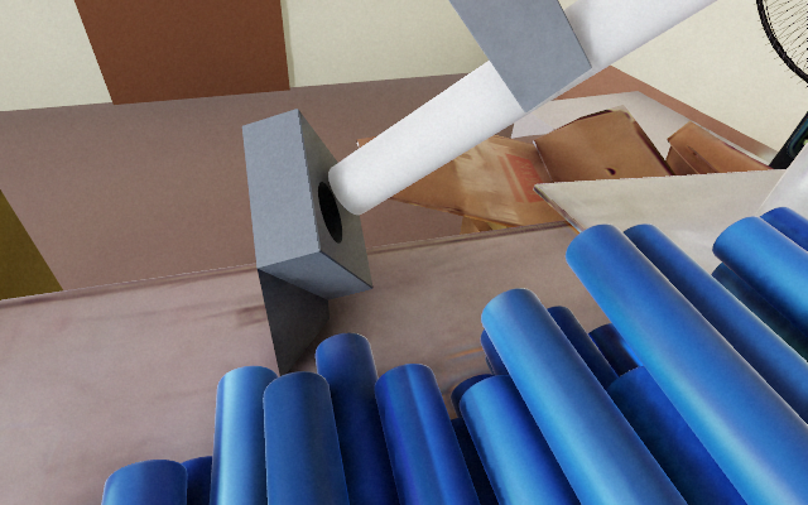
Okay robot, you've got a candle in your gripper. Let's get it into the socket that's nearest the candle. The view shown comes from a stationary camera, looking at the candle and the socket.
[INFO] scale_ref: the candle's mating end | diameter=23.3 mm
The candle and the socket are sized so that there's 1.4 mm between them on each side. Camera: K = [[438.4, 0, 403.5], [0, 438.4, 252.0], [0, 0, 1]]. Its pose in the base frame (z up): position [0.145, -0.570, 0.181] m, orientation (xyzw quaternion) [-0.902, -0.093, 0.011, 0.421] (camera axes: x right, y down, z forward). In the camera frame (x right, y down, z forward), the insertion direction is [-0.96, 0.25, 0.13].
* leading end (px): (345, 191)
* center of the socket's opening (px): (330, 212)
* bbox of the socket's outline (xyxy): [318, 181, 342, 243]
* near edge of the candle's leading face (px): (334, 196)
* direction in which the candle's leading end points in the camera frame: [-0.81, 0.43, 0.39]
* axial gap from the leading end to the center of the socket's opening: 0.7 cm
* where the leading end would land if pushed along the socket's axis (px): (331, 195)
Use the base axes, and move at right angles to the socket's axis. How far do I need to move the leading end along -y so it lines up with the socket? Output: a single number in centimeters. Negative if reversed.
1.1
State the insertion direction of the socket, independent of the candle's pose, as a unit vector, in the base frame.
[-0.91, -0.23, -0.33]
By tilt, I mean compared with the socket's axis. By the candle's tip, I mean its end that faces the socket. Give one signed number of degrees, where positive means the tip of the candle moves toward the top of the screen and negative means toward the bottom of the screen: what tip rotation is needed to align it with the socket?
14
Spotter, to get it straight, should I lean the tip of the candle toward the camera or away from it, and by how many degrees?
Toward the camera, 14°
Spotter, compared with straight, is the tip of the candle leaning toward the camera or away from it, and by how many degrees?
Away from the camera, 14°
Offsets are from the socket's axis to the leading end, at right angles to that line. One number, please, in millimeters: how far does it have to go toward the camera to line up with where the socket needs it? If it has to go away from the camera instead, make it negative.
+9 mm
